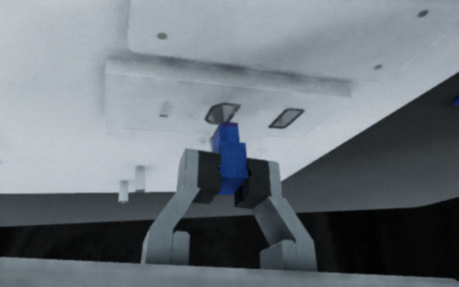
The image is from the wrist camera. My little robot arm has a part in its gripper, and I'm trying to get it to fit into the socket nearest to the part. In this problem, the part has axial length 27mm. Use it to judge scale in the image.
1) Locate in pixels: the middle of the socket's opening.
(221, 114)
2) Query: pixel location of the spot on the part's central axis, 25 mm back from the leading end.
(227, 181)
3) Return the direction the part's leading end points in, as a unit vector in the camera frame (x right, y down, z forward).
[-0.08, -0.88, 0.46]
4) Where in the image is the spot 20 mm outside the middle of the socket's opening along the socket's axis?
(224, 151)
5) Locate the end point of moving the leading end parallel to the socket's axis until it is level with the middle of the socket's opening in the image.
(221, 107)
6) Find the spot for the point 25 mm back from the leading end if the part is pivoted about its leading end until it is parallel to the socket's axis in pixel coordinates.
(228, 183)
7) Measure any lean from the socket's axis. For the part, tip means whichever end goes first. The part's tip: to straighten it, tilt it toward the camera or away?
Toward, by 6°.
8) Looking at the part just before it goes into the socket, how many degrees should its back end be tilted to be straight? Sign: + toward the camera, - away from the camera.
-6°
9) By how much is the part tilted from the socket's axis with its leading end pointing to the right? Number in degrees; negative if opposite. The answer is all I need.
1
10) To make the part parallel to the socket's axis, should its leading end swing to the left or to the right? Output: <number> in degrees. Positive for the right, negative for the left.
-1
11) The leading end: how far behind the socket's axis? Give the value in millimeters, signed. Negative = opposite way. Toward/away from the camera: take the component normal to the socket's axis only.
-7
